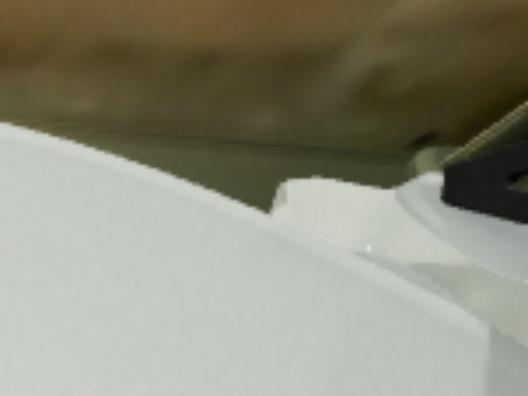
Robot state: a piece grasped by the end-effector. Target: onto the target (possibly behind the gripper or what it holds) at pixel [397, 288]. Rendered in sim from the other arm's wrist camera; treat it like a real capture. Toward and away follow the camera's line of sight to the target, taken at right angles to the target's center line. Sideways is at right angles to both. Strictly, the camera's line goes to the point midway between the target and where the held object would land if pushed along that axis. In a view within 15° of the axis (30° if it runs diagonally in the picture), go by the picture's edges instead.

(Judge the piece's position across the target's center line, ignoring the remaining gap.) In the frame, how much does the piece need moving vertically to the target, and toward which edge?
4.1 mm, toward the bottom edge

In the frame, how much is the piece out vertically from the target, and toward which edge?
4.1 mm, toward the top edge

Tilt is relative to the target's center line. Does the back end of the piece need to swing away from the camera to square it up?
No

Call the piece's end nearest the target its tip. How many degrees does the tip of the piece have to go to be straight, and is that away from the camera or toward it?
14°, away from the camera

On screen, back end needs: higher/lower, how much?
Higher, 7°

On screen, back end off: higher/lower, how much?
Lower, 7°

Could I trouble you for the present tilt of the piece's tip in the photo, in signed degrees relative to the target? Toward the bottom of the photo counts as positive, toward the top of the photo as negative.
-7°
